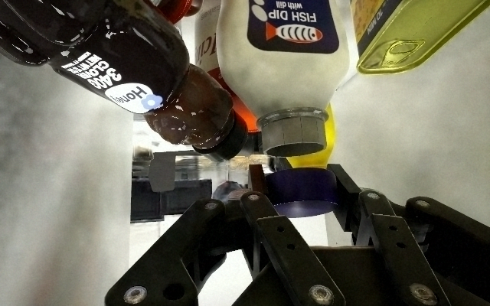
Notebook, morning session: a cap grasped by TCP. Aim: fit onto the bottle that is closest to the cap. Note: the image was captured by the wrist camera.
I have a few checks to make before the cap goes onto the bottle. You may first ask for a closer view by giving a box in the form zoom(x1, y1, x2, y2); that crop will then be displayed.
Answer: zoom(240, 130, 360, 250)
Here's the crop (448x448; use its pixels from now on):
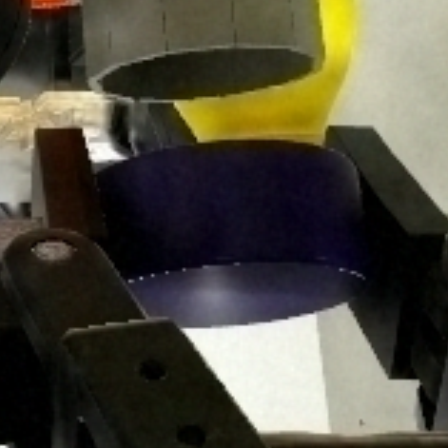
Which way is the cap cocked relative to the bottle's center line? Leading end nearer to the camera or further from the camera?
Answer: further
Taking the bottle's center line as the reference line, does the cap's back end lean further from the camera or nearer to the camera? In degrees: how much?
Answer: nearer, 12.1 deg
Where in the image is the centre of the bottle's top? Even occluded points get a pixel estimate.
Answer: (204, 76)
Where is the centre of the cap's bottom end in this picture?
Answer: (214, 186)
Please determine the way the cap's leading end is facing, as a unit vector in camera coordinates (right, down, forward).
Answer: [-0.02, -0.91, 0.42]
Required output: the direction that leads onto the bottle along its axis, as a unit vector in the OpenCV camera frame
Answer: [-0.06, -0.97, 0.22]
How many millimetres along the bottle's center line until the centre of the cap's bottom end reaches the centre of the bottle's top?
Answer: 16 mm
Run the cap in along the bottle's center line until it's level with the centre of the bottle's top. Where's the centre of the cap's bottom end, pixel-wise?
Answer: (203, 81)
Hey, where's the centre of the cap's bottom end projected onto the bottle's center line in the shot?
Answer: (215, 183)
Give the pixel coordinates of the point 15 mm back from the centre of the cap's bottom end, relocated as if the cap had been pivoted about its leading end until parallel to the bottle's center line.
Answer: (224, 289)
